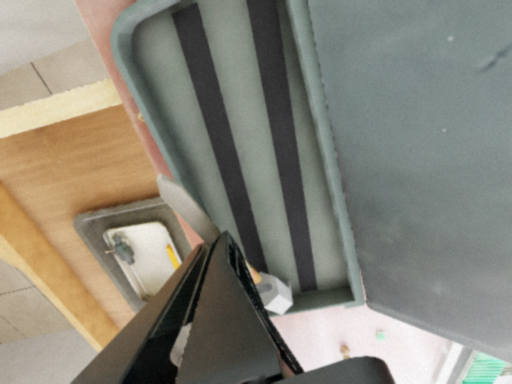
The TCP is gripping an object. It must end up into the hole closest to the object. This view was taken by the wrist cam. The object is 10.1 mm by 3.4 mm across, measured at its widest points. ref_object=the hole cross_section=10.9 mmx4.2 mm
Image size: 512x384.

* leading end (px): (253, 282)
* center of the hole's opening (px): (262, 288)
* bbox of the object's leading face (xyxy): [245, 277, 261, 287]
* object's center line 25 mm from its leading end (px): (235, 261)
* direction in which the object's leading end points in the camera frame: [0.37, 0.65, 0.66]
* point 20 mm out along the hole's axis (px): (250, 281)
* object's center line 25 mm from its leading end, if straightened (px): (237, 271)
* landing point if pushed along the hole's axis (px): (254, 282)
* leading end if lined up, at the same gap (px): (262, 288)

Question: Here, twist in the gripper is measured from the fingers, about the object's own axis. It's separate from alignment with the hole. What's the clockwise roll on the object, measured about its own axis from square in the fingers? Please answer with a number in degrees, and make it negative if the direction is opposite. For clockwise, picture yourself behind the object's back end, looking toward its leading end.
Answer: -1

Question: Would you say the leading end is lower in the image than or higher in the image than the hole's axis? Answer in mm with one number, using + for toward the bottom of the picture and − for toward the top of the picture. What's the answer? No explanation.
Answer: -4

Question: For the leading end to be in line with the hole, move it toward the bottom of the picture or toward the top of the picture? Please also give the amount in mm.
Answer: 4 mm down

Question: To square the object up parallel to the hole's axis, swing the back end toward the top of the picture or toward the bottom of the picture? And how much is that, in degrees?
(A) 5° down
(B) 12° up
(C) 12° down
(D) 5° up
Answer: C

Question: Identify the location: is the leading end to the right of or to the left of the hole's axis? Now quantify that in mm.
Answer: 5 mm left

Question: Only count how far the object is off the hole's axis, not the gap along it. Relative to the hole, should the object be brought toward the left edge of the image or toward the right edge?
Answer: It should be brought toward the right edge.

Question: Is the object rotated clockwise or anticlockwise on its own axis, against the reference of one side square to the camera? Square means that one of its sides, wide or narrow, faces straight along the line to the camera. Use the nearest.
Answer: clockwise

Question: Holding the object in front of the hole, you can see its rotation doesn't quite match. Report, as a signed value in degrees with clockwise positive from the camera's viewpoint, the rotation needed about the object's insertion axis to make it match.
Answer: +7 degrees

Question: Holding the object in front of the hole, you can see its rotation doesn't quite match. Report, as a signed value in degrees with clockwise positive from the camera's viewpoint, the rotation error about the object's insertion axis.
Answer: -7 degrees

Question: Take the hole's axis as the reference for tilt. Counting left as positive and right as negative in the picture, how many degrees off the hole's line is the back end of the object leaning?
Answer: 4°
